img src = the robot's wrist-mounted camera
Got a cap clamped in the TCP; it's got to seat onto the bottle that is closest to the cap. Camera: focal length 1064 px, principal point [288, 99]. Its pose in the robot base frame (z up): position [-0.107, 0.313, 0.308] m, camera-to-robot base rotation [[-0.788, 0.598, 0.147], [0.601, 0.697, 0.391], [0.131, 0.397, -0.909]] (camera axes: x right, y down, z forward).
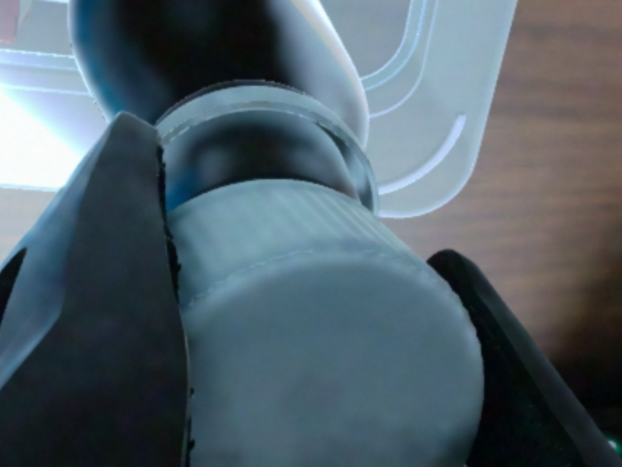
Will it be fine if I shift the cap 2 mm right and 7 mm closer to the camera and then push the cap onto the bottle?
Not yet. That move goes the wrong way. Swing the cap's rear end 13 deg left and 6 deg farther from the camera, pivoting on its leading end. Shift the cap 2 mm right and 7 mm farther from the camera. Then push it straight on.
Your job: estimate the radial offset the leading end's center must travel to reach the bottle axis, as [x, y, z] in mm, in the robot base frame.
[1.4, 7.0, 0.0]
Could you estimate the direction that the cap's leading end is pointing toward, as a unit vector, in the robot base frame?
[0.25, -0.03, -0.97]
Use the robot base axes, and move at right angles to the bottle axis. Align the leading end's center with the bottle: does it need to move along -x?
no
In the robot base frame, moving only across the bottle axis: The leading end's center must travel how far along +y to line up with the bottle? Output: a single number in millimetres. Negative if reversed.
7
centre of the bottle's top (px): [265, 277]
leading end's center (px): [255, 346]
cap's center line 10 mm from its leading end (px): [295, 406]
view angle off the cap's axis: 33 deg
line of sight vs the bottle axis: 34 deg
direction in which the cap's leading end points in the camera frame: [-0.34, -0.25, 0.91]
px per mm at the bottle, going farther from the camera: 8.0
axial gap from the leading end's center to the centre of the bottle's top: 20 mm
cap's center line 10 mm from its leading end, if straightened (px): [268, 425]
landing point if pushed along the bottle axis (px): [234, 227]
